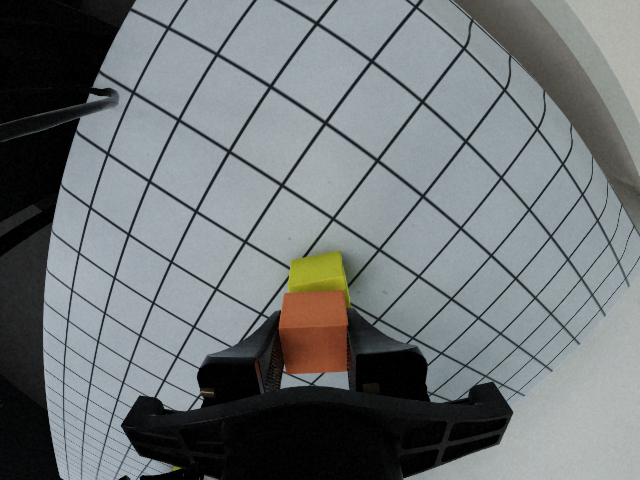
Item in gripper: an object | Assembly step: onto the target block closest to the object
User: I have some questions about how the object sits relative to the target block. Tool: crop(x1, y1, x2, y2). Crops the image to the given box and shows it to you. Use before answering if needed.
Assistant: crop(220, 210, 380, 370)
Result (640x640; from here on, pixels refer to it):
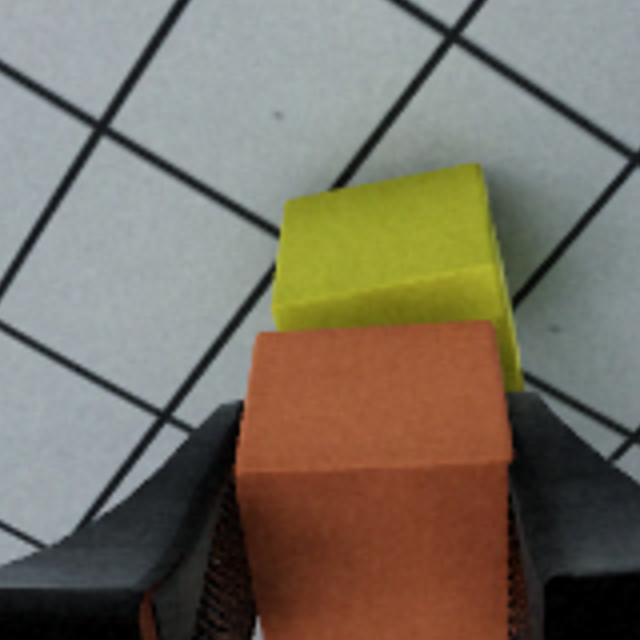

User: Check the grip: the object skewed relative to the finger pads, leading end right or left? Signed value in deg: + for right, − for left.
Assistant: 0

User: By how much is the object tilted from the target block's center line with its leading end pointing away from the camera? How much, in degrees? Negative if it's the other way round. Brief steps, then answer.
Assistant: If it were straight, the object would be seen about 38° from end-on
It's seen about 36° from end-on
Its tail end leans 38 - 36 = 2° toward the camera, so its leading end points away from the camera
So: 2

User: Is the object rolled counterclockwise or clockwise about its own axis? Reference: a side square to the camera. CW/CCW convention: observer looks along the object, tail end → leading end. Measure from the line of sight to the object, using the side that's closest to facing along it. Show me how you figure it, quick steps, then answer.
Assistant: Across its leading end, its midline runs from [267, 422] to [496, 410]
Square to the camera, that would run from [266, 416] to [496, 416]
So it's rolled about 4° counterclockwise
So: counterclockwise

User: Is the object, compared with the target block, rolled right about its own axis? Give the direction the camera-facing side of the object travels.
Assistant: yes

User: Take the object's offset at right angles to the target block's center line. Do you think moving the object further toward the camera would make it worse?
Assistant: No

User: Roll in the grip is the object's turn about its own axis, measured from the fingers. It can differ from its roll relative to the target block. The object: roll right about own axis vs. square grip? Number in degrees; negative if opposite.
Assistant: 0

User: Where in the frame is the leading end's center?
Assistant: [381, 417]

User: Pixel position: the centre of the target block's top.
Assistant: [406, 380]

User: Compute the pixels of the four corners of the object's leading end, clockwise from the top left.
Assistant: [254, 328], [494, 316], [498, 495], [279, 506]

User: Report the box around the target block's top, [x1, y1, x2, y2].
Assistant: [267, 263, 535, 482]

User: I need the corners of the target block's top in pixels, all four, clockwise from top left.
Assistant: [267, 307], [498, 263], [535, 445], [324, 482]

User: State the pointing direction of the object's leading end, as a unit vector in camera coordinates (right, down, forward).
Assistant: [-0.01, -0.39, 0.92]

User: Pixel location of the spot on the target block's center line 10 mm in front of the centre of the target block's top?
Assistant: [408, 421]

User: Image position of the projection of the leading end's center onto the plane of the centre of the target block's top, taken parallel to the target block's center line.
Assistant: [381, 399]

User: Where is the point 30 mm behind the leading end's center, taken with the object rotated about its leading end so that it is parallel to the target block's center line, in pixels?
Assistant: [383, 556]
